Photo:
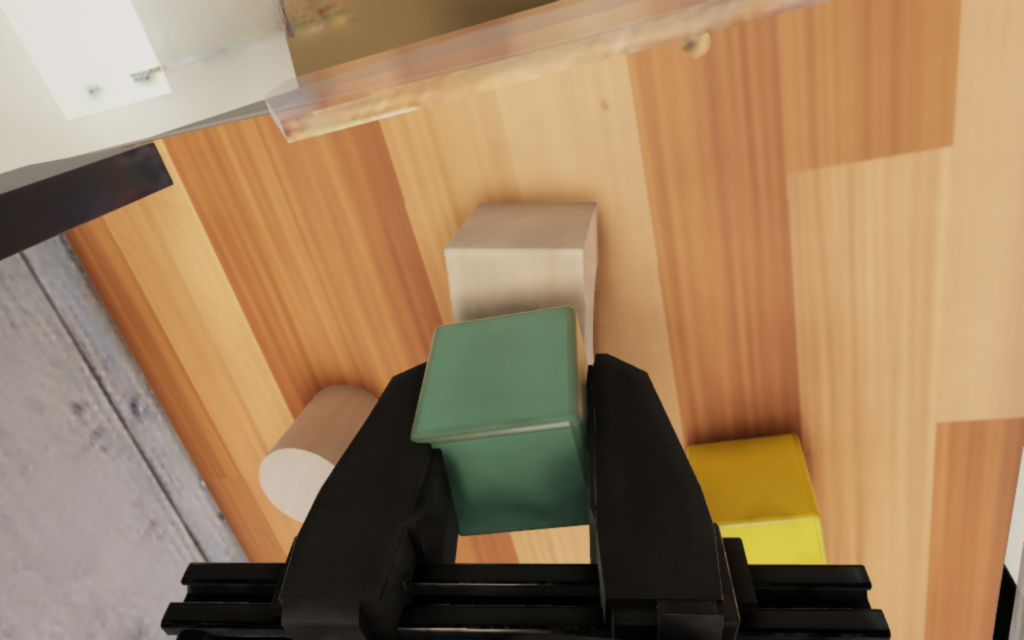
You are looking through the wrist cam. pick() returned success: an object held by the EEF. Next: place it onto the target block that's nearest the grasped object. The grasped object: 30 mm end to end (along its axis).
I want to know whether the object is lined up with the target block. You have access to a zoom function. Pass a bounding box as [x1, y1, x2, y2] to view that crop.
[260, 90, 750, 580]
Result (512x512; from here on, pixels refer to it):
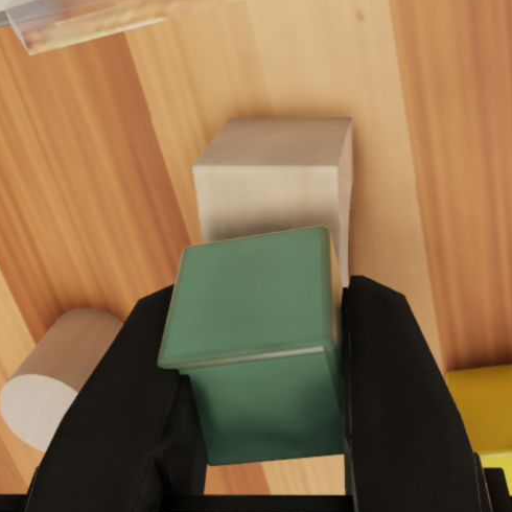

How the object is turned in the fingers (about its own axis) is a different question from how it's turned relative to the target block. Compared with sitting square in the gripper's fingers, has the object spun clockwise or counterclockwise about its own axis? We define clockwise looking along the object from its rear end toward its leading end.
counterclockwise

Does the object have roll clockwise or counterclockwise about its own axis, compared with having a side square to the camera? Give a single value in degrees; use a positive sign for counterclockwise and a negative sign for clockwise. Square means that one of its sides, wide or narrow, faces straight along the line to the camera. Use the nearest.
16

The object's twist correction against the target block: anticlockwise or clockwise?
The twist correction is clockwise.

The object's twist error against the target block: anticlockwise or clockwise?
The twist error is anticlockwise.

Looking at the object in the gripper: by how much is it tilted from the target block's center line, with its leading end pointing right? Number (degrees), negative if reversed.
-11

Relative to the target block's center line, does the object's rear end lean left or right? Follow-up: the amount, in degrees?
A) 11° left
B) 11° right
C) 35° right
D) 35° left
B

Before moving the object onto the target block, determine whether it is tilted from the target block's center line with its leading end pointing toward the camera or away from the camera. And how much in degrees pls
7° toward

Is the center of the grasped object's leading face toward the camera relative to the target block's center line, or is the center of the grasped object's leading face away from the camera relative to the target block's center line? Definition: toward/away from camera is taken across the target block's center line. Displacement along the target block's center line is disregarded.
toward

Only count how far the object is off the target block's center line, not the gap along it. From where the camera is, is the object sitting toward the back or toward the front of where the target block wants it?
front
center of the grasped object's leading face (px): (270, 287)
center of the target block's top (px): (273, 299)
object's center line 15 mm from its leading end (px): (266, 344)
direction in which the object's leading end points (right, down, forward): [0.06, -0.62, 0.78]
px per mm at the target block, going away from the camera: 3.8
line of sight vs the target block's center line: 35°
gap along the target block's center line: 8.4 mm
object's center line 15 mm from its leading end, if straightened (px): (253, 333)
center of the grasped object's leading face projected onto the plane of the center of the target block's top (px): (278, 266)
